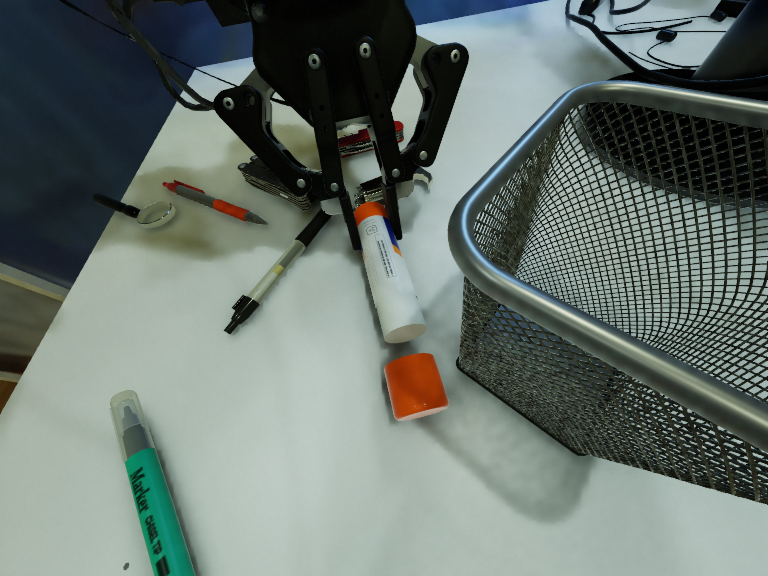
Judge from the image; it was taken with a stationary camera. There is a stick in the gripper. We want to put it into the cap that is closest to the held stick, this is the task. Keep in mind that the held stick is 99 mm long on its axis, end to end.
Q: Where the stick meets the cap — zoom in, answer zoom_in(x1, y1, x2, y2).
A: zoom_in(290, 190, 520, 420)
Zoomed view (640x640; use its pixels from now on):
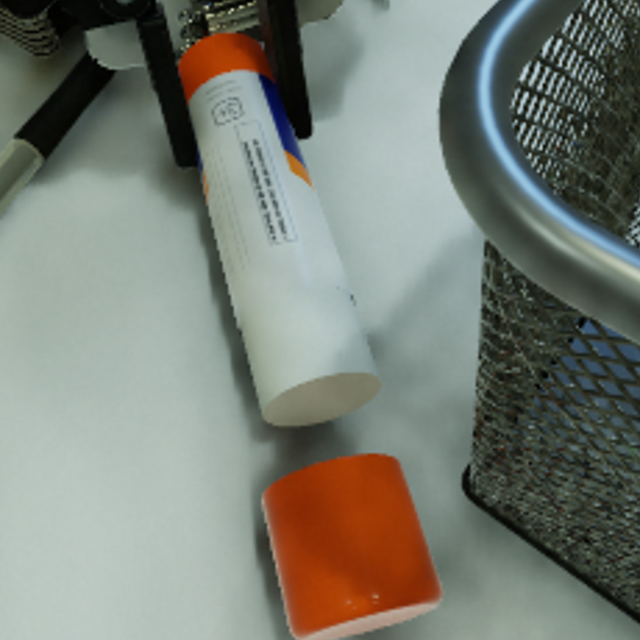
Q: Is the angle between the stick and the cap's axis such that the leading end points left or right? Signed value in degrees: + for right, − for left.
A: 1
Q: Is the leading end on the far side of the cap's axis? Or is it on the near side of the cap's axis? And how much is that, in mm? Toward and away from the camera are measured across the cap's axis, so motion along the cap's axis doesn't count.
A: near side, 2 mm
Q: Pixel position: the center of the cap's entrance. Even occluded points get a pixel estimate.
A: (330, 481)
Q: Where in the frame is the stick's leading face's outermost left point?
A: (263, 418)
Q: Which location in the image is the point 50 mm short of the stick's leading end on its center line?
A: (264, 209)
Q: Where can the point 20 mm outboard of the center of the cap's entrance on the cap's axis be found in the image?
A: (305, 387)
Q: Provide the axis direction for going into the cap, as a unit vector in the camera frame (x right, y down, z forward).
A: [0.21, 0.81, -0.54]
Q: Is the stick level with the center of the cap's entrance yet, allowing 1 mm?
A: no
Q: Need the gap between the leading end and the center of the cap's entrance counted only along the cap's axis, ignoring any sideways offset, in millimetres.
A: 16 mm
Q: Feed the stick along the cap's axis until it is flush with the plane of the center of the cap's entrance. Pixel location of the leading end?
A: (343, 475)
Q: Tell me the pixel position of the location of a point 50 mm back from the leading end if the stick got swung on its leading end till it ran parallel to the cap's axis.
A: (268, 210)
